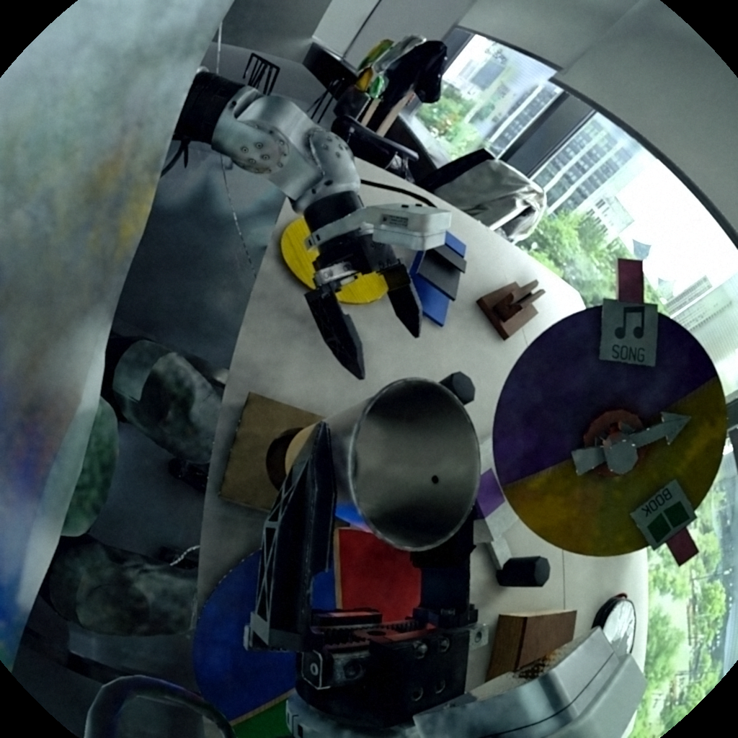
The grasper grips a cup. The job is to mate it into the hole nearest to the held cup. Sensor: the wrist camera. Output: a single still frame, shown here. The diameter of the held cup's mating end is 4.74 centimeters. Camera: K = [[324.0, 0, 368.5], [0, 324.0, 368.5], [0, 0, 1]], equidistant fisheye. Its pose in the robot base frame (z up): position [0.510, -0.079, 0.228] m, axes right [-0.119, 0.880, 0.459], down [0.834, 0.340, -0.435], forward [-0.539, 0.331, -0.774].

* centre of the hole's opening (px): [303, 464]
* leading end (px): [322, 464]
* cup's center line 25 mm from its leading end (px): [345, 464]
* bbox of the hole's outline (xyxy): [265, 427, 339, 502]
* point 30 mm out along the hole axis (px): [318, 455]
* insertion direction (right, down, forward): [-0.46, 0.44, 0.77]
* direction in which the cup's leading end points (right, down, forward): [-0.55, 0.24, 0.80]
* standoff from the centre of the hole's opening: 38.5 mm
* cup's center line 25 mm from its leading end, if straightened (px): [340, 454]
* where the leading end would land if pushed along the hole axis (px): [303, 474]
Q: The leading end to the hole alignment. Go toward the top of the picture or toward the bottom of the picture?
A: up
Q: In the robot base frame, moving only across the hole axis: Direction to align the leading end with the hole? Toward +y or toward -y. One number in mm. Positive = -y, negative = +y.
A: 1.0
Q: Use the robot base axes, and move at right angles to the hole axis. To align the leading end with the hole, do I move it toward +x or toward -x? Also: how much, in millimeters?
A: 7.0 mm -x
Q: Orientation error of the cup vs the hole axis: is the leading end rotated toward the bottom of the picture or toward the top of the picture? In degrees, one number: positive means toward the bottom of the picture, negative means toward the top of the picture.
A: -10
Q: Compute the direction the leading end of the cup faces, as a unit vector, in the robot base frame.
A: [-0.16, -0.14, -0.98]
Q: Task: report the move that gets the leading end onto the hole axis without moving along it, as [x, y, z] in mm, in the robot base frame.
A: [-7.0, -1.0, 0.0]
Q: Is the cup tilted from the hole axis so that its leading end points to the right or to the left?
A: left
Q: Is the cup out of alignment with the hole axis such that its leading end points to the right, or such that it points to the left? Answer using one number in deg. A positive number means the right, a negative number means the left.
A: -7
